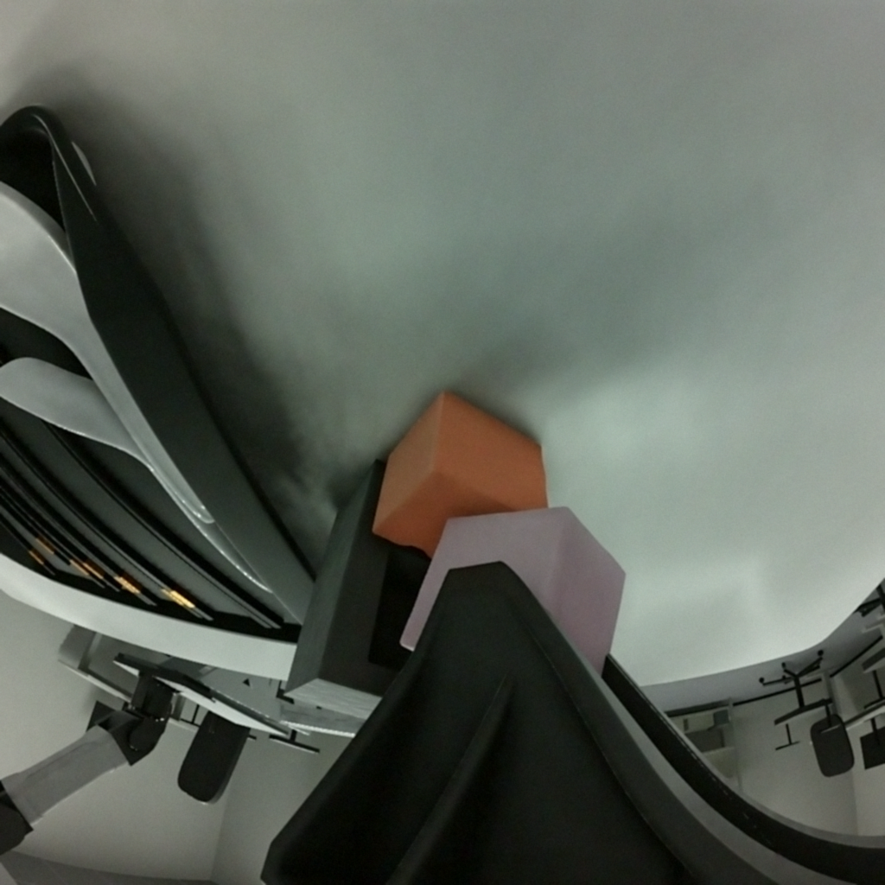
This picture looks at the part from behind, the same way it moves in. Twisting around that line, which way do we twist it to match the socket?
Counterclockwise.
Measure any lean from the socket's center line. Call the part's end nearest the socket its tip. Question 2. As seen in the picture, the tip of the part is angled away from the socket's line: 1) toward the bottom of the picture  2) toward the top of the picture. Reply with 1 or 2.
2
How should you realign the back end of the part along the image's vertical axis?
Tilt it up
